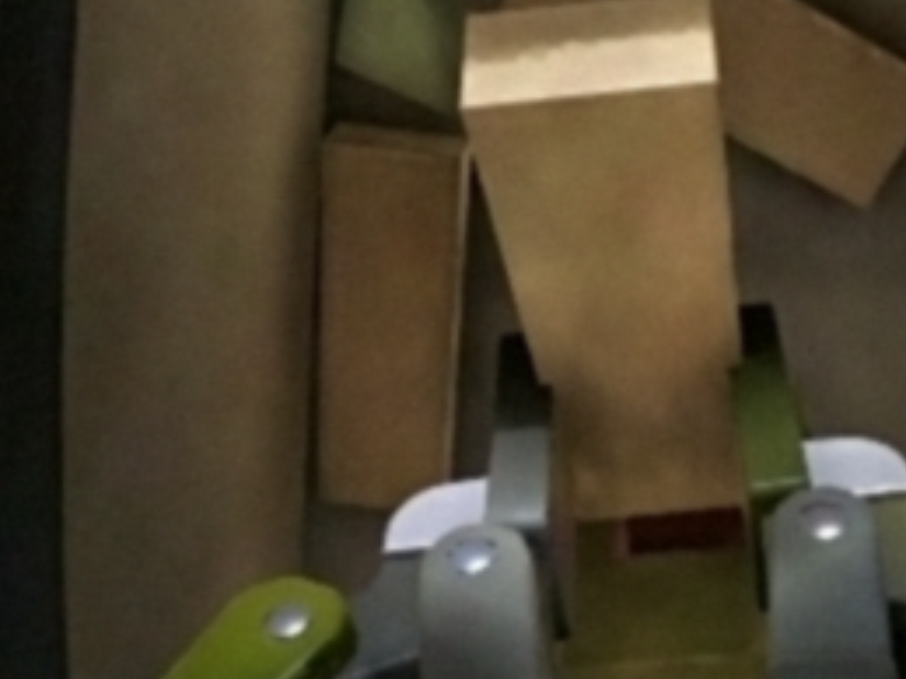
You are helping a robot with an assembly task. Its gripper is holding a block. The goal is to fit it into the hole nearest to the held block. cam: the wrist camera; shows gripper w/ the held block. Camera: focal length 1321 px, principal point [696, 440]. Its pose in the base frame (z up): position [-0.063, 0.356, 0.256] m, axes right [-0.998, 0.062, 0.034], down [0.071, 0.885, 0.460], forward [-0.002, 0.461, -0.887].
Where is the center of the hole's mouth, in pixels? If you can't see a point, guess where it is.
[695, 506]
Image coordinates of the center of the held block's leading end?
[664, 472]
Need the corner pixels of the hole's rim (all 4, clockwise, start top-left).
[614, 472], [769, 459], [778, 542], [618, 555]
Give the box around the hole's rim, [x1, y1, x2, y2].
[614, 459, 778, 555]
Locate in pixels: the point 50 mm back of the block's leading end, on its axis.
[619, 227]
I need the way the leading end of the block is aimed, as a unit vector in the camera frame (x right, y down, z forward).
[0.08, 0.58, 0.81]
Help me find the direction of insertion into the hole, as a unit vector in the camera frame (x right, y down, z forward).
[0.04, 0.48, 0.87]
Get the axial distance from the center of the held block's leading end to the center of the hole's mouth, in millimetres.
24.4 mm
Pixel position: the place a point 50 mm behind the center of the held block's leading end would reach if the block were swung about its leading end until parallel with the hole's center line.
[636, 266]
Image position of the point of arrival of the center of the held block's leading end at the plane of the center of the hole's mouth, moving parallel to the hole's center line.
[673, 542]
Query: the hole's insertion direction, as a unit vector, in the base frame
[-0.01, 0.83, -0.55]
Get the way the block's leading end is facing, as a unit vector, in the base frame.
[-0.04, 0.89, -0.45]
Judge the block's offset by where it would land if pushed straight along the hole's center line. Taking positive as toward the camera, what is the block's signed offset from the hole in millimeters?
+5.9 mm
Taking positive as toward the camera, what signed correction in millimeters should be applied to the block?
-5.9 mm
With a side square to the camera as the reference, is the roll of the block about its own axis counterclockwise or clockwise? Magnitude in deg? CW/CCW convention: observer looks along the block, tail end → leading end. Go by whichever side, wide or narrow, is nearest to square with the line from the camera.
clockwise, 6 degrees
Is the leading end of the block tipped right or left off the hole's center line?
right
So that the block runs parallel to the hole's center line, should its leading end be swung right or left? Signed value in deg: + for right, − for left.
-2
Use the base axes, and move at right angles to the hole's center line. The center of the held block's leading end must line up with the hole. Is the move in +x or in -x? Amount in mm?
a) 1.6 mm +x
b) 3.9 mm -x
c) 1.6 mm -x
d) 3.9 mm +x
b
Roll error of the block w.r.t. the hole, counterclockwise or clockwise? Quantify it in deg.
0 degrees
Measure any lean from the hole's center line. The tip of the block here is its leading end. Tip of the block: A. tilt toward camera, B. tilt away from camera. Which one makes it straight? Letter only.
B
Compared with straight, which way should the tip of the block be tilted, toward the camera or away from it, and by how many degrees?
Away from the camera, 7°
